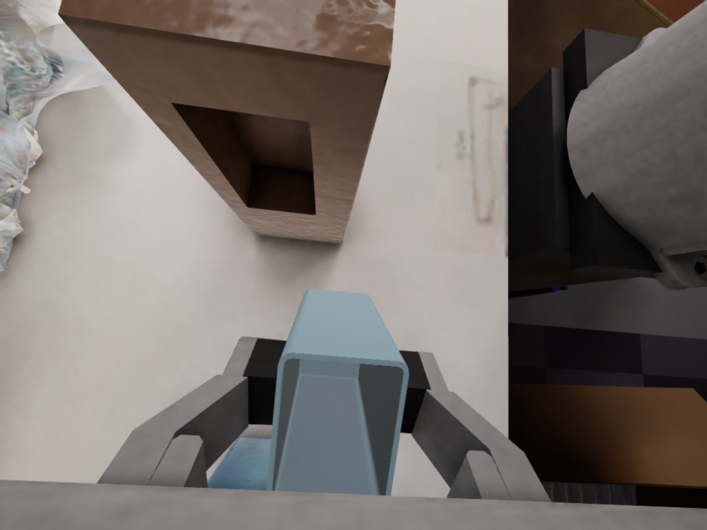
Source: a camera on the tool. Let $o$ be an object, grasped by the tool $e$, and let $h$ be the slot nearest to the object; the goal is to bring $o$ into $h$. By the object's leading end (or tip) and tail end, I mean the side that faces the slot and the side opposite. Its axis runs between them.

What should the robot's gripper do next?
Swing the object's tail end 16.8 degrees nearer to the camera, pivoting on its leading end. Move the object 0.0293 m to the left and 0.0011 m nearer to the camera. Then push it straight in.

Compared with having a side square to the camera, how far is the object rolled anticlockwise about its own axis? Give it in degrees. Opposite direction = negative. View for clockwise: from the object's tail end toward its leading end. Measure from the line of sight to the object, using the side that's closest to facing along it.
-4.0
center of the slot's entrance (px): (268, 178)
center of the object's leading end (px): (341, 312)
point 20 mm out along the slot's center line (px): (260, 234)
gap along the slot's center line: 0.0429 m
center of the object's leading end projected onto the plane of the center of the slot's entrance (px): (352, 192)
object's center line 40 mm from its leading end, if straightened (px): (329, 440)
